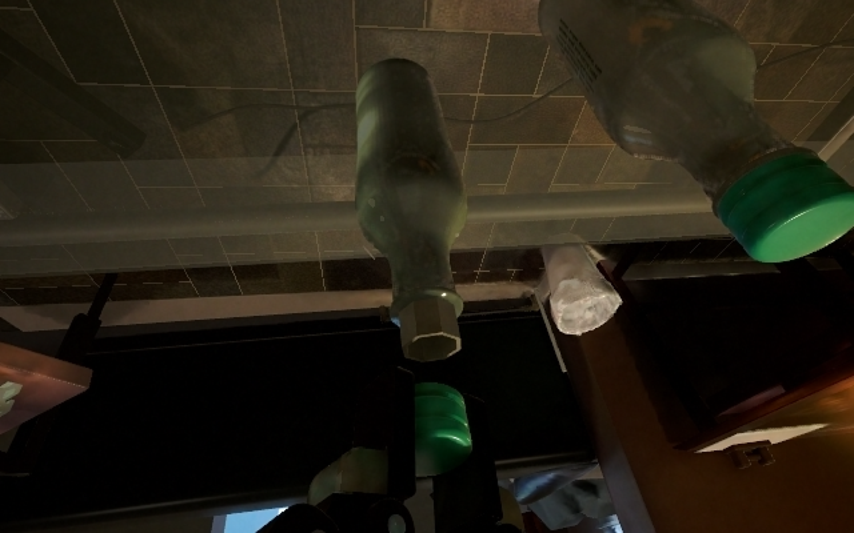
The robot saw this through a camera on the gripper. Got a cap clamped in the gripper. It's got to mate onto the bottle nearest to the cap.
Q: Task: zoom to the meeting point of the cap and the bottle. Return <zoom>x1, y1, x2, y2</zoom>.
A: <zoom>280, 250, 510, 480</zoom>
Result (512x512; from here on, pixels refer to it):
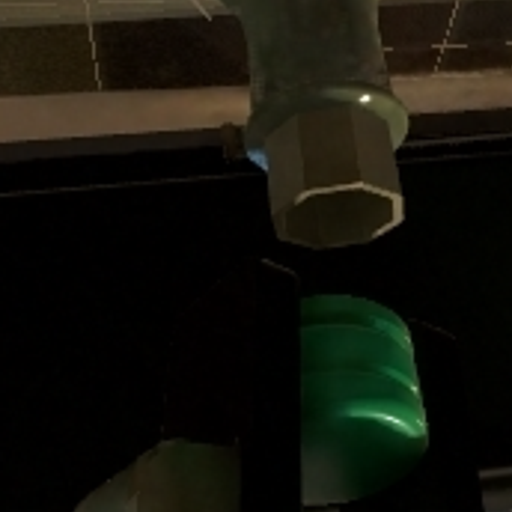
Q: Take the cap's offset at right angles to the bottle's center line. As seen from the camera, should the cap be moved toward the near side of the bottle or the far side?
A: near
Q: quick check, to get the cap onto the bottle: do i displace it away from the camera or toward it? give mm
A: toward the camera, 8.3 mm
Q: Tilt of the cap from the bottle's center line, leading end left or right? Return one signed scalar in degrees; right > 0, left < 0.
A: 0.3
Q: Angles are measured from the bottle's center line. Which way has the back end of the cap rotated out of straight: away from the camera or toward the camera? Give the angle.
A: Toward the camera, 13.8°
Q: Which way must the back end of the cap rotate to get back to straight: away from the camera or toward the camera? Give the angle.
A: Away from the camera, 13.8°
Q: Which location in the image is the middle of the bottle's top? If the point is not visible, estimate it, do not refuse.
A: (338, 218)
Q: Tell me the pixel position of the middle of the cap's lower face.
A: (321, 348)
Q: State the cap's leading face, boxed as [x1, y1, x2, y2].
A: [232, 293, 409, 398]
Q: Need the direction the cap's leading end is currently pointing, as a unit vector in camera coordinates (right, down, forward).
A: [-0.10, -0.61, 0.79]
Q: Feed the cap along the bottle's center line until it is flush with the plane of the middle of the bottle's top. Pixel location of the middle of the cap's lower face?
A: (309, 246)
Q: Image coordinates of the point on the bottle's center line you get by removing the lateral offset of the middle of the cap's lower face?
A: (353, 323)
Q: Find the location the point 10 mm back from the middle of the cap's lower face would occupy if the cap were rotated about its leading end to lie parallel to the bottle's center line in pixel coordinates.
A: (330, 420)
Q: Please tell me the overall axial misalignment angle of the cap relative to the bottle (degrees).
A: 13.8
